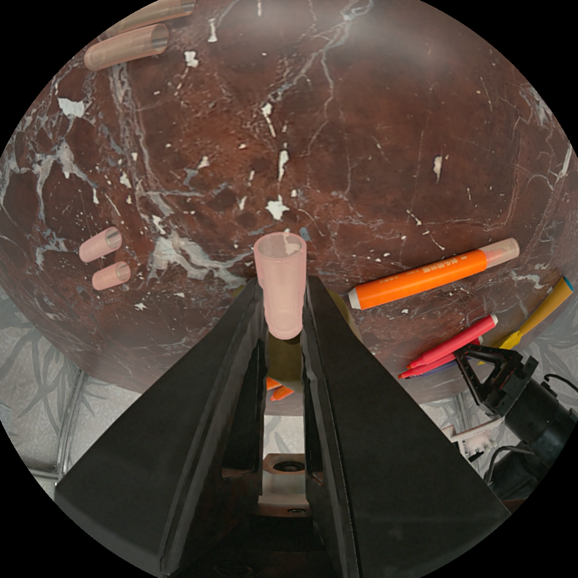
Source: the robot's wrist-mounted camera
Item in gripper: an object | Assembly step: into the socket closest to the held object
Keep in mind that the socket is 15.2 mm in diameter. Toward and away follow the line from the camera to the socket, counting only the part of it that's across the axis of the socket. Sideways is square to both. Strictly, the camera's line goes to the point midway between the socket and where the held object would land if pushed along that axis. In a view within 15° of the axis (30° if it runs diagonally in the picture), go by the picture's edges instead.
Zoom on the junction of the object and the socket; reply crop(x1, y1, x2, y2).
crop(150, 180, 360, 390)
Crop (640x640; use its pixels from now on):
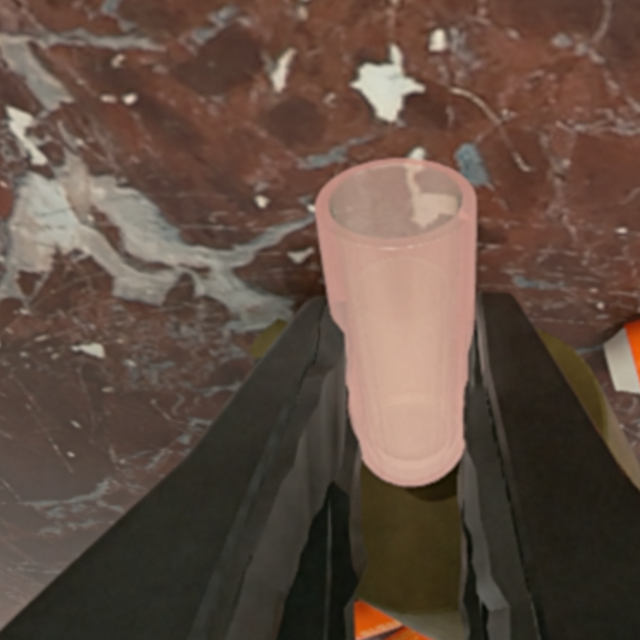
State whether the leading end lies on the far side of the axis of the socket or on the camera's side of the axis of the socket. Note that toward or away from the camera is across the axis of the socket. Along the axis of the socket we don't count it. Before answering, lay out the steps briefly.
Leading end at x=411, y=438, socket at x=443, y=452
Gap along the axis ≈ 9.5 mm
Pushed straight in, it lands at x=445, y=472
Its miss has a component of 16.6 px towards the camera
Scale that way ≈ 5.49 px/mm
Offset = 16.6 / 5.49 = 3.0 mm
So: camera's side
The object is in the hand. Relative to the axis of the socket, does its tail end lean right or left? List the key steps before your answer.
Leading end at x=411, y=438
30 mm back along its center line: x=398, y=249
If it were straight, that would be at x=263, y=282
The difference has a component of 118.8 px right
At about 10.44 px/mm, that's 118.8 / 10.44 = 11.4 mm
Its tail end leans asin(11.4 / 30) = 22° that way, so its leading end points left
So: right
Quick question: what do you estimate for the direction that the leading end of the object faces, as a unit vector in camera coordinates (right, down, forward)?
[0.03, 0.70, 0.71]
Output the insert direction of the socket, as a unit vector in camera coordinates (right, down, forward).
[0.47, 0.61, 0.64]
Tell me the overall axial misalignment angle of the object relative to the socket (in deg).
27°
